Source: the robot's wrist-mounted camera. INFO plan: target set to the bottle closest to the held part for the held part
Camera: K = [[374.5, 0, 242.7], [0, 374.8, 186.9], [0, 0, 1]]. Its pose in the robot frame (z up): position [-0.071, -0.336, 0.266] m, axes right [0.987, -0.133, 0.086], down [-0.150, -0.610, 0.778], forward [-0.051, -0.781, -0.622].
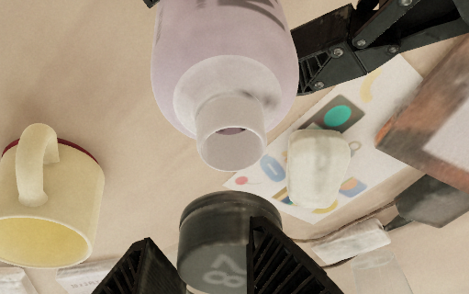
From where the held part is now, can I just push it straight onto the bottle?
No. Swing the held part's rear end 4° right and 4° to the far side, pivoting on its leading end. Shift the held part 3 mm right. Then slide it straight on.

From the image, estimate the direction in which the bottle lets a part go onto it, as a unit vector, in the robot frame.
[0.00, 0.00, -1.00]

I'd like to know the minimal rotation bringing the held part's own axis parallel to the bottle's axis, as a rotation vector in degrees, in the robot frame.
[4, 4, 0]

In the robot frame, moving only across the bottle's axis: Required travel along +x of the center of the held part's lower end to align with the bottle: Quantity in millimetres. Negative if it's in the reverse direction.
3

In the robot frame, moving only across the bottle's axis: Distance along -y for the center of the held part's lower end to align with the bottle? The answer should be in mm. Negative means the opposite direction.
1

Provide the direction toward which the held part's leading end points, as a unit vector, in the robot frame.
[0.07, -0.08, -0.99]
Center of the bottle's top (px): (232, 149)
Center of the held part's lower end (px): (231, 223)
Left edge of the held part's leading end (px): (180, 224)
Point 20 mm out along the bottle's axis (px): (236, 194)
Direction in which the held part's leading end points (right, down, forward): [-0.01, -0.74, 0.67]
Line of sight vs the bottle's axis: 46°
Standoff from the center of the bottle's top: 31 mm
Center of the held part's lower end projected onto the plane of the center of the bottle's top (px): (225, 149)
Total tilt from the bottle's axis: 6°
